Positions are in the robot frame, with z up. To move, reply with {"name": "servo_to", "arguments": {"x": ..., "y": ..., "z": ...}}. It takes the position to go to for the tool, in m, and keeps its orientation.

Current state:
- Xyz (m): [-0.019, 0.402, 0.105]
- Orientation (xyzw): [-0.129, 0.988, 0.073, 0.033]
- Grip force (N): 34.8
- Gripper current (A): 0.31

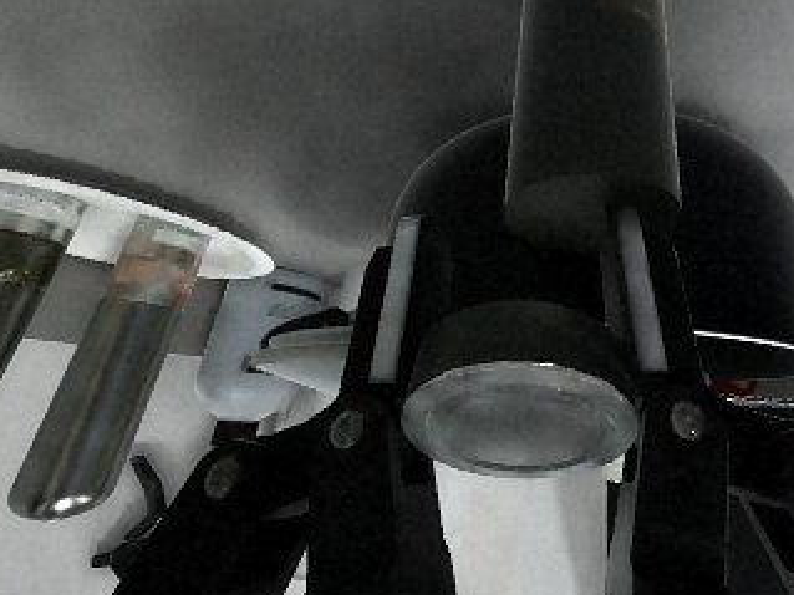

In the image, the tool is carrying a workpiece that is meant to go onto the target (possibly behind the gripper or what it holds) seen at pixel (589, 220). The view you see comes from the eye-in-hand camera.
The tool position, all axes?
[-0.019, 0.402, 0.105]
